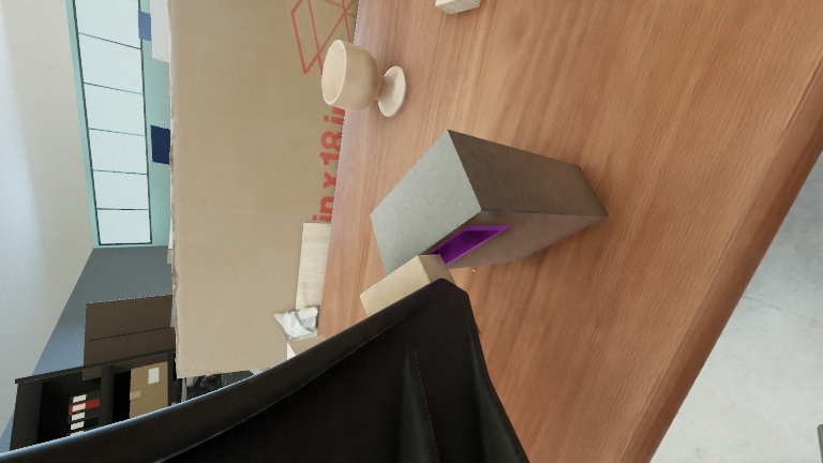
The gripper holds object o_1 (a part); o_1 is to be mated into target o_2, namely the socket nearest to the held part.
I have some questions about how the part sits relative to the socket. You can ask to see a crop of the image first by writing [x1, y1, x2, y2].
[160, 70, 490, 400]
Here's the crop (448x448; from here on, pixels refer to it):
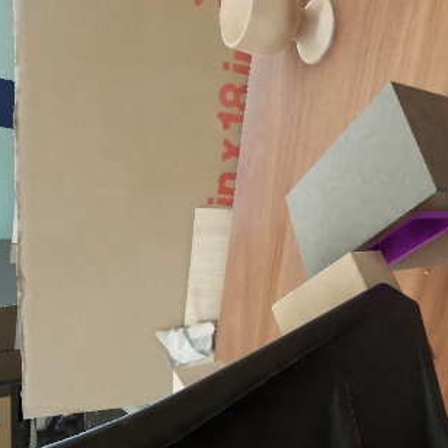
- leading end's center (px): (325, 277)
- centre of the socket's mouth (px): (397, 245)
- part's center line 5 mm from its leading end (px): (333, 295)
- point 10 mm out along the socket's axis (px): (410, 280)
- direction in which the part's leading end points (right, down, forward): [-0.42, -0.85, 0.32]
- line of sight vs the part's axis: 77°
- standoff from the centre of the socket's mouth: 3.4 mm
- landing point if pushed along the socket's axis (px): (321, 265)
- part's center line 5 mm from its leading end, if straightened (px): (330, 296)
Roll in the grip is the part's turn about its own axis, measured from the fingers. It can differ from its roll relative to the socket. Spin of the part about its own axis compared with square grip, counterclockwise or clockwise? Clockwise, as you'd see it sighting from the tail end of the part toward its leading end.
clockwise
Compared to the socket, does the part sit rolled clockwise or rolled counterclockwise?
clockwise
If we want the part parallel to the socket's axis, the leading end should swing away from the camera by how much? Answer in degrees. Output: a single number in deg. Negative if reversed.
2
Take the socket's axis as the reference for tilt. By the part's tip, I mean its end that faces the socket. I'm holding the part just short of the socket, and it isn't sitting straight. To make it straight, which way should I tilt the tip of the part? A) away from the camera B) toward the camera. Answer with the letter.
A
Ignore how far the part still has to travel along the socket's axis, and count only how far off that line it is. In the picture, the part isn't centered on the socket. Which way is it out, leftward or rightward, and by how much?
Leftward, 20.7 mm
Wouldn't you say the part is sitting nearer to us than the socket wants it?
Yes
